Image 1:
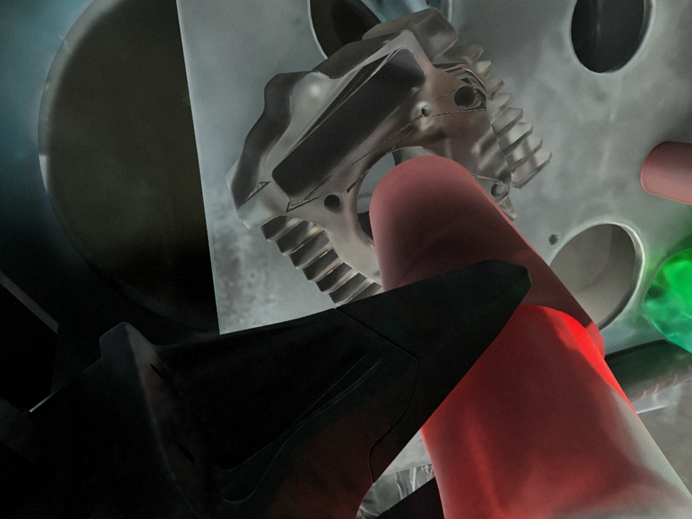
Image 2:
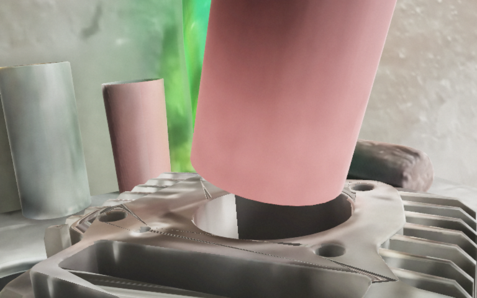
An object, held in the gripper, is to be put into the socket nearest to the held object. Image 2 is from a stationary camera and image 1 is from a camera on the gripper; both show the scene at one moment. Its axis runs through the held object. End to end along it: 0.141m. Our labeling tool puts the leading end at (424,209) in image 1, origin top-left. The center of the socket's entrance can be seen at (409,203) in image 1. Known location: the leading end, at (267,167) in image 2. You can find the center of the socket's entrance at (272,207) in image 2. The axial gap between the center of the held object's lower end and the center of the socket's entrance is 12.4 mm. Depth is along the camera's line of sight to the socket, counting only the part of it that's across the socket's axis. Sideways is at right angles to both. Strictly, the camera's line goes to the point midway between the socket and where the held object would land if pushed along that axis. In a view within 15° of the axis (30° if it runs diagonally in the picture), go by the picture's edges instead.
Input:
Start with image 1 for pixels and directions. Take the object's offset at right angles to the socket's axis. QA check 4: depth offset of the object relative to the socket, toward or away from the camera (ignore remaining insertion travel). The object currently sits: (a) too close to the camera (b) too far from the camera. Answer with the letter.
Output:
b

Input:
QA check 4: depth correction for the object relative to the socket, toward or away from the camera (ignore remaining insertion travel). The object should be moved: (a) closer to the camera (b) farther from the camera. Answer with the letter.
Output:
a

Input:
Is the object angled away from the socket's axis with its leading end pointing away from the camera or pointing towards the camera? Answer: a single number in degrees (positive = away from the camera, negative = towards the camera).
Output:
8

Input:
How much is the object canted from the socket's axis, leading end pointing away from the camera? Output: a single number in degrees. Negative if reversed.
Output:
8

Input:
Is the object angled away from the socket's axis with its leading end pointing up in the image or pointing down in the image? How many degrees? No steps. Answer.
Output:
up, 15 degrees
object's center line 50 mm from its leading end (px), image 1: (454,273)
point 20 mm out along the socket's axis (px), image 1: (430,214)
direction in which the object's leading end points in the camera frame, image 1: [-0.04, -0.50, 0.86]
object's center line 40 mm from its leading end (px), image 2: (294,33)
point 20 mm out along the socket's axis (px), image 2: (267,143)
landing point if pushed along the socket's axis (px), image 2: (269,206)
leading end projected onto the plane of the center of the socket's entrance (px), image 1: (411,202)

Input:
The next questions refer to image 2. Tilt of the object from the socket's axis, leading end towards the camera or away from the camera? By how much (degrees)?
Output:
away, 9 degrees

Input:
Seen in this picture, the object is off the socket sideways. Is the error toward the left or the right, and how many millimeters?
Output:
Toward the left, 1 mm

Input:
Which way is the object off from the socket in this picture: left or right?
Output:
left
